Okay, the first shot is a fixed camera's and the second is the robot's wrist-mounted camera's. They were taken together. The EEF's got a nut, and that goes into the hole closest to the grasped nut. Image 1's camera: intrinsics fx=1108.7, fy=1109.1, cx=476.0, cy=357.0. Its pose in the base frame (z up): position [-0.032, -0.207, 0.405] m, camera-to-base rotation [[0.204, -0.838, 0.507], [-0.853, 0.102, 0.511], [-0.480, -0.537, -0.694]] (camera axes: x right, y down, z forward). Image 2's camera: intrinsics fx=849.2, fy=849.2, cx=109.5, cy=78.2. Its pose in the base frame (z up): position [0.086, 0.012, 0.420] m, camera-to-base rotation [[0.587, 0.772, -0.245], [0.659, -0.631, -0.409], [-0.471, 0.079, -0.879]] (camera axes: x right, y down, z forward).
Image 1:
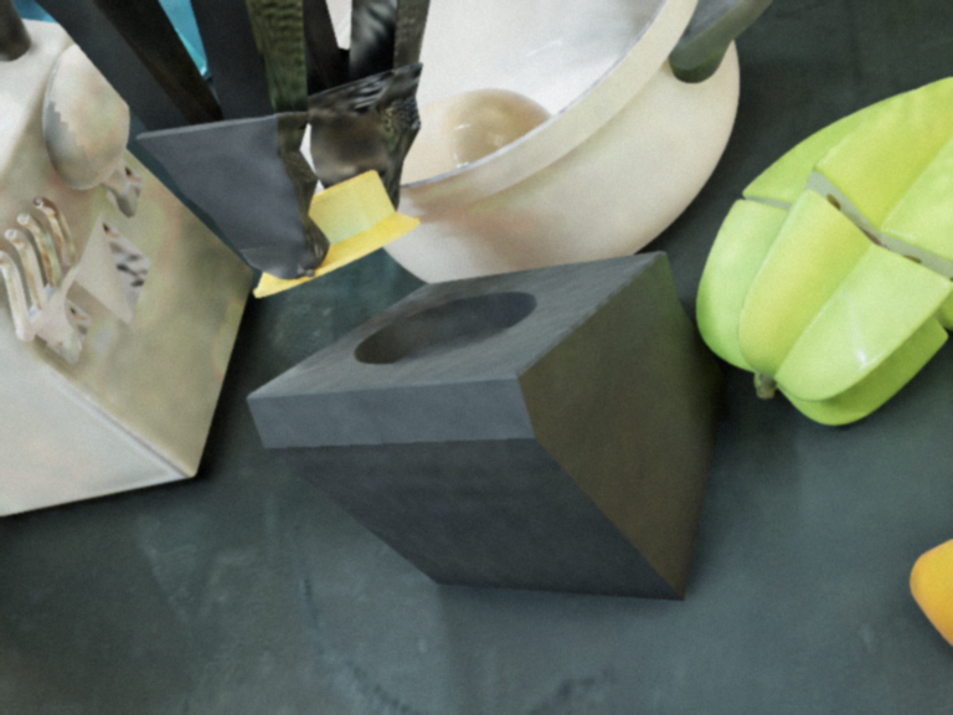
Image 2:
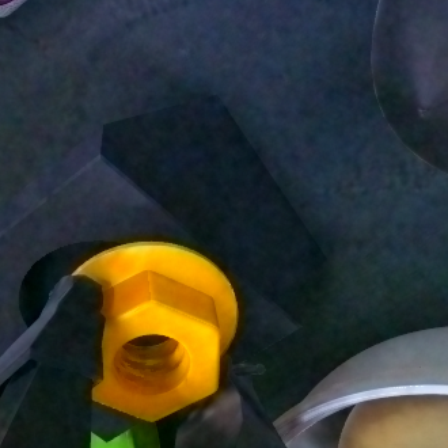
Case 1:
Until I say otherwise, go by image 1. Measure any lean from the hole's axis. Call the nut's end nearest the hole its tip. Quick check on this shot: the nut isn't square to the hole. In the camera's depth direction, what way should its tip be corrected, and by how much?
Away from the camera, 4°

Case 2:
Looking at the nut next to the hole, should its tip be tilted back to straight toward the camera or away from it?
Its tip should be tilted back away from the camera.

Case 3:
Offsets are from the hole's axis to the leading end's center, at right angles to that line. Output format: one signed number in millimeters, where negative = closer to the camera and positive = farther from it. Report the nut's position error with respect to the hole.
8

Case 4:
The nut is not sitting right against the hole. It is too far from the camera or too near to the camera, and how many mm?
Too far from the camera, by 8 mm.

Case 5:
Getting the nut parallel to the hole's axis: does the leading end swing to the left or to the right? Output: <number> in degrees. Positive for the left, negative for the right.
+7
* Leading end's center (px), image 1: [338, 259]
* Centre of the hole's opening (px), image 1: [445, 326]
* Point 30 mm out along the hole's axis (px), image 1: [398, 173]
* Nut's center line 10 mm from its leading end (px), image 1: [315, 210]
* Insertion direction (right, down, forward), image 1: [0.28, 0.92, 0.28]
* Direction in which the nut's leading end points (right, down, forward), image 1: [0.40, 0.89, 0.21]
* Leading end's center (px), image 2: [146, 317]
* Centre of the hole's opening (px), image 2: [102, 305]
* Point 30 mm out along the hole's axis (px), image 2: [93, 425]
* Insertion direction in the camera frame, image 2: [0.05, -0.51, 0.86]
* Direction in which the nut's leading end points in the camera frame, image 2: [-0.04, -0.41, 0.91]
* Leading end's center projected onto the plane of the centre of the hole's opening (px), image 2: [147, 255]
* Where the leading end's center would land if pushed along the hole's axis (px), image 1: [365, 341]
